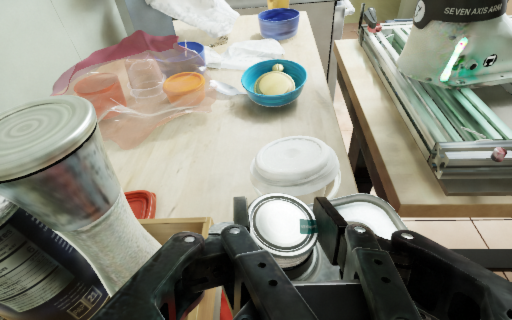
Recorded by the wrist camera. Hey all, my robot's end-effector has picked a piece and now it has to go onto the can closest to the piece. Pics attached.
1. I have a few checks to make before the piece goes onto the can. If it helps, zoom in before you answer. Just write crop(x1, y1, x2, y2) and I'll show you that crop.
crop(210, 190, 330, 310)
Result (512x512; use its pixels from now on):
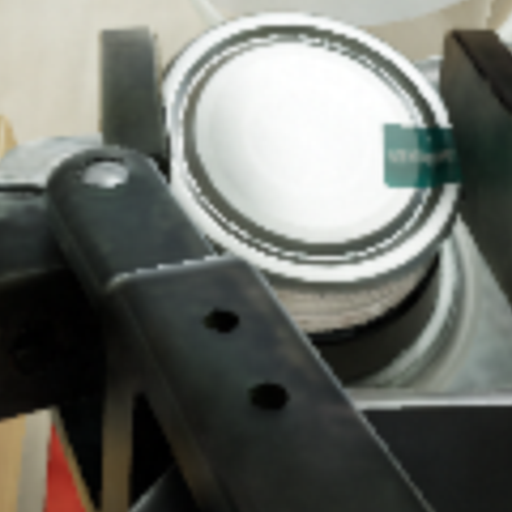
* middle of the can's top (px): [310, 219]
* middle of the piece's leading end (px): [289, 187]
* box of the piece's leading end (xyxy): [137, 63, 438, 336]
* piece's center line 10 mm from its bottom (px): [303, 148]
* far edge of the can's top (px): [306, 109]
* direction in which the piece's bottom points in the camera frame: [-0.14, 0.71, 0.69]
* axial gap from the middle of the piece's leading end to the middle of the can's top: 10 mm
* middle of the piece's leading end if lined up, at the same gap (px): [309, 183]
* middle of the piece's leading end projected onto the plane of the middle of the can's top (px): [290, 223]

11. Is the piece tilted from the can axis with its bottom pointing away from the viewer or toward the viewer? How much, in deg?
1° away

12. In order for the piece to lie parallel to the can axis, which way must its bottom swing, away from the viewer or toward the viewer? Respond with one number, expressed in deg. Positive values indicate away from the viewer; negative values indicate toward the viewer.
-1

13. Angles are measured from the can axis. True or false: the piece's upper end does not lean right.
false

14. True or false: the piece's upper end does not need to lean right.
true
